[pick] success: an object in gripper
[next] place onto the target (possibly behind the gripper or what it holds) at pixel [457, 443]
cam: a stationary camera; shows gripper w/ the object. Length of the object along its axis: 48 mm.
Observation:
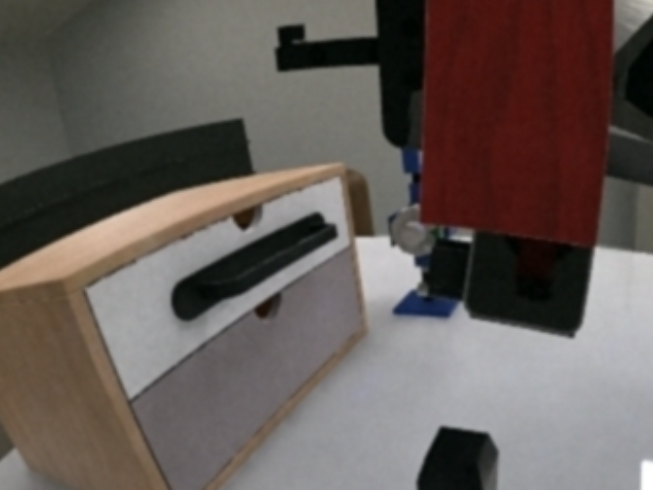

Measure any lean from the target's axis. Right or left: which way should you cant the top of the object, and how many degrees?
Left, 6.9 degrees
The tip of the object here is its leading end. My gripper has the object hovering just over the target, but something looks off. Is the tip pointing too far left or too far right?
Too far left.
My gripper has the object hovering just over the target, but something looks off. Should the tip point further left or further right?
Further right.
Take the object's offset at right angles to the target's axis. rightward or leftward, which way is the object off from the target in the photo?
rightward
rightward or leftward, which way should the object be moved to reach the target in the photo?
leftward
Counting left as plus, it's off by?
-10 mm
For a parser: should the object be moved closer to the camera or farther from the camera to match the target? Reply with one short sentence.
It should be moved closer to the camera.
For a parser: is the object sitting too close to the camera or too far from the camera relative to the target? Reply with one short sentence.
It is too far from the camera.
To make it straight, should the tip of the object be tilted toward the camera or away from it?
The tip should be tilted 6.8° away from the camera.
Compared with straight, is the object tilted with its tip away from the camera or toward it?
It's tilted with its tip toward the camera.
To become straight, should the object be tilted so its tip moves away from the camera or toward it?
It should be tilted so its tip moves away from the camera.
